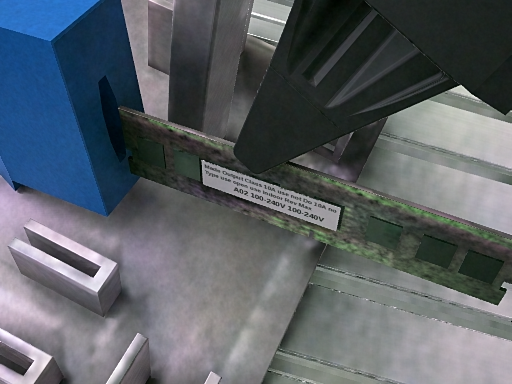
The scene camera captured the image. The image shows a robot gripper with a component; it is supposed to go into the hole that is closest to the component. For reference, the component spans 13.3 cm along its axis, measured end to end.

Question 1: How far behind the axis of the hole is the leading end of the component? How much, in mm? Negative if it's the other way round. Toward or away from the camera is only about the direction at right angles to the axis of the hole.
6.7

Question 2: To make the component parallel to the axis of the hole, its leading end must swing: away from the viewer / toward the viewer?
Away

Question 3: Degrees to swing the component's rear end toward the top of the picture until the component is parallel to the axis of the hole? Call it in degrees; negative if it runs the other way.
0.7

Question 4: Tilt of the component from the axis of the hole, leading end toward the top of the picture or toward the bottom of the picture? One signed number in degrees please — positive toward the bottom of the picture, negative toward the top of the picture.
-0.7
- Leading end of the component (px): x=125, y=141
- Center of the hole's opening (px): x=113, y=121
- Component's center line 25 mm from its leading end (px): x=189, y=163
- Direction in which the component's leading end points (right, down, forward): [-0.92, -0.32, 0.24]
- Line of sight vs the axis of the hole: 57.4 degrees
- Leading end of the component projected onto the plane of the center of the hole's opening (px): x=119, y=138
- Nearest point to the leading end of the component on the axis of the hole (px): x=120, y=123
